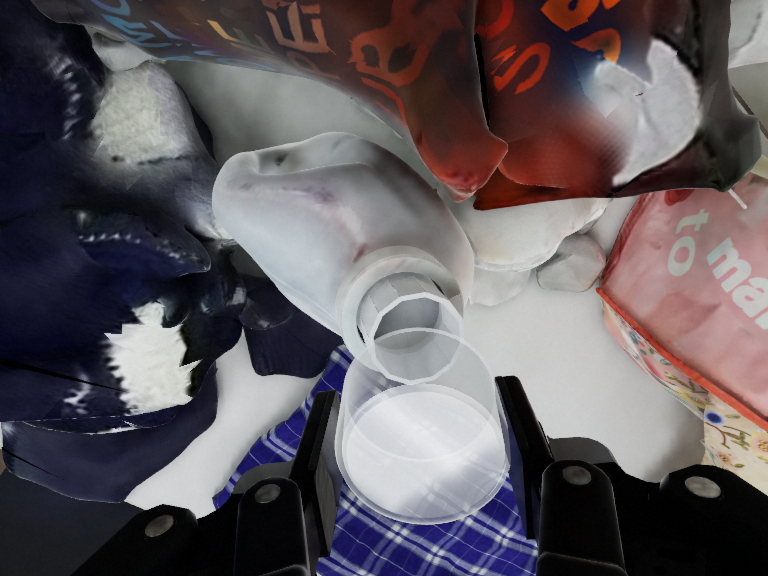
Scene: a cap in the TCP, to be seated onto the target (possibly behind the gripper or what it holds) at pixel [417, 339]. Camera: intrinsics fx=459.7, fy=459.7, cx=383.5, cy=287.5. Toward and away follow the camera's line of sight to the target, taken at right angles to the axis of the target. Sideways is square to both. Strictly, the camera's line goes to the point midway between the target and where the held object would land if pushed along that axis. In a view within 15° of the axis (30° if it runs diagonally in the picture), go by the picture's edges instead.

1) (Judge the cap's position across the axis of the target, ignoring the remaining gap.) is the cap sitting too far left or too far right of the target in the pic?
too far left
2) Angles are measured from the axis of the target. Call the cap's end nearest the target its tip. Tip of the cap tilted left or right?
Right
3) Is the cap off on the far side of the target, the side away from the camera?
No
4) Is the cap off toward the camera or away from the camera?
toward the camera
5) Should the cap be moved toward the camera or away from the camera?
away from the camera
